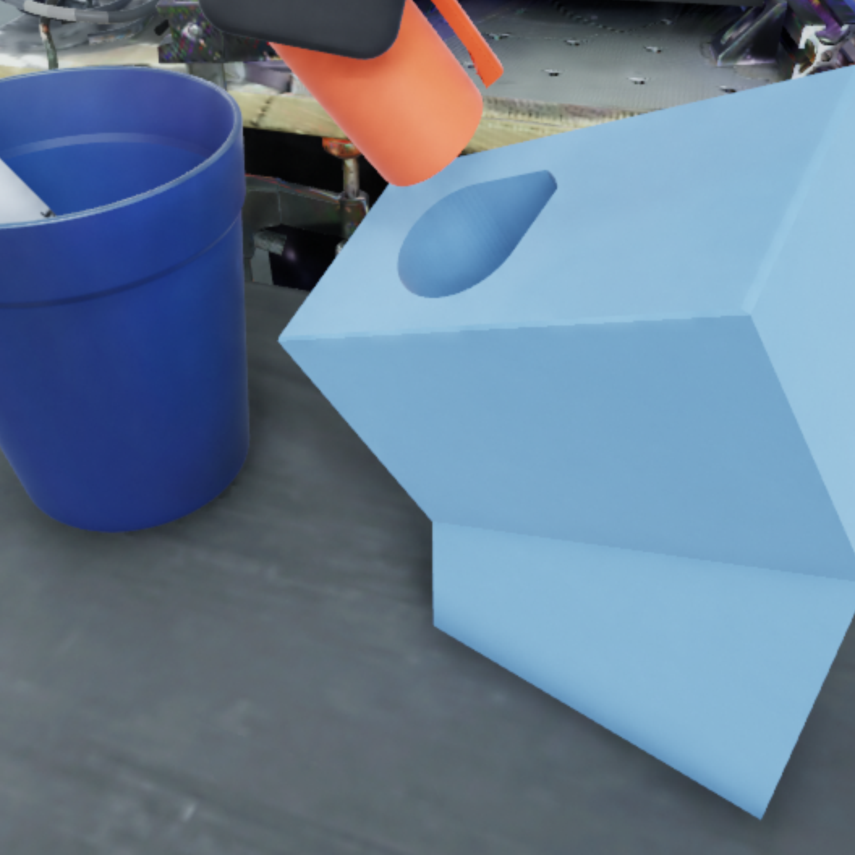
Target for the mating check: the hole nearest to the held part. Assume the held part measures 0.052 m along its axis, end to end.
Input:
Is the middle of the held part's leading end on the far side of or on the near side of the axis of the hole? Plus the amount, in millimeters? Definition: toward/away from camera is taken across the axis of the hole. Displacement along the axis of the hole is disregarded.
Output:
2 mm to the far side
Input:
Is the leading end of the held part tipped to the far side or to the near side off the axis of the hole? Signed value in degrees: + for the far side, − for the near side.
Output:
1
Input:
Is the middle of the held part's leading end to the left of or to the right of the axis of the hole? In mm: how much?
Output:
4 mm right
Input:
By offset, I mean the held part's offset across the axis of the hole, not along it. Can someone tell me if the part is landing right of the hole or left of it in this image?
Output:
It's landing right of it.
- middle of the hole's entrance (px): [465, 233]
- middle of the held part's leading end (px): [436, 130]
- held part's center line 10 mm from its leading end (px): [389, 72]
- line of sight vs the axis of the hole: 63°
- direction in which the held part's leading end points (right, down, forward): [0.64, 0.54, 0.55]
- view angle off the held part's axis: 68°
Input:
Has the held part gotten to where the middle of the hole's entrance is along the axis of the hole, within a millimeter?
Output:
no
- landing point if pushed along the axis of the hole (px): [485, 212]
